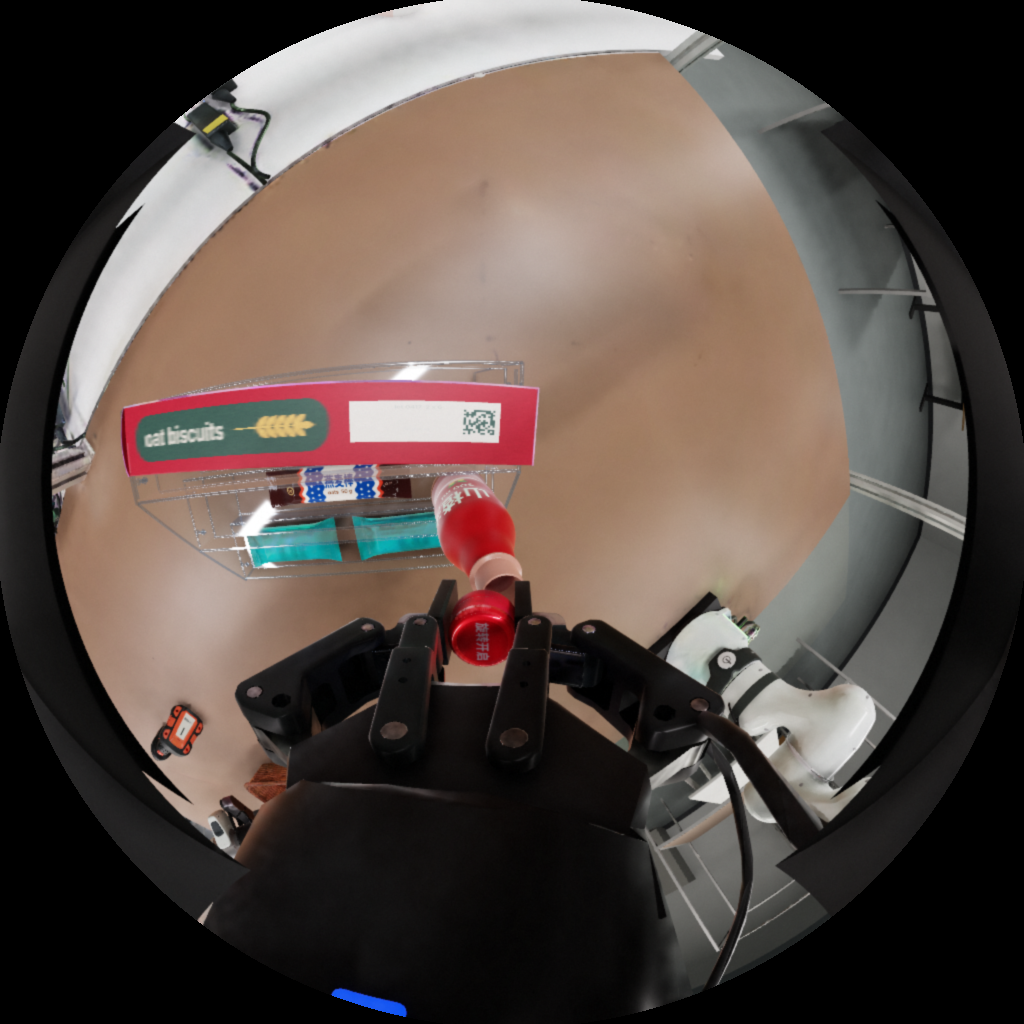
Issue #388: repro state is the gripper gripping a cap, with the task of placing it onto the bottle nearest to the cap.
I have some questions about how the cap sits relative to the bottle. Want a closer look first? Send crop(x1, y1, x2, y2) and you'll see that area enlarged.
crop(360, 570, 550, 760)
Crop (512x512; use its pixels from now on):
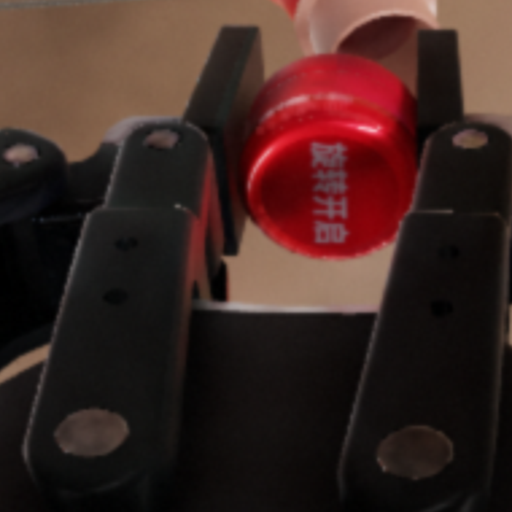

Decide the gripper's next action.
Swing the cap's rear end 11° to the right and 11° away from the viewer, pivoting on its leading end. Shift the cap 12.3 mm to the right and 5.9 mm away from the viewer. Then slide it straight on.

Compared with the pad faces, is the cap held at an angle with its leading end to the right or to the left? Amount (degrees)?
1° left

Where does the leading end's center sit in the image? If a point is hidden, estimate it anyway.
[335, 128]

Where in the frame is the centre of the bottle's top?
[388, 66]

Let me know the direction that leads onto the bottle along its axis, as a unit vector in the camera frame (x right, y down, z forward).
[-0.26, -0.34, 0.91]

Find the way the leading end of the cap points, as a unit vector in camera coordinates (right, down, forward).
[-0.02, -0.23, 0.97]

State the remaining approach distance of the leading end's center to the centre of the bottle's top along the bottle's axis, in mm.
19.1 mm

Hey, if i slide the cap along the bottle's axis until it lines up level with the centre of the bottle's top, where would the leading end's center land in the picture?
[315, 65]

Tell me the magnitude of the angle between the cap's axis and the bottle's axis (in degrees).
15
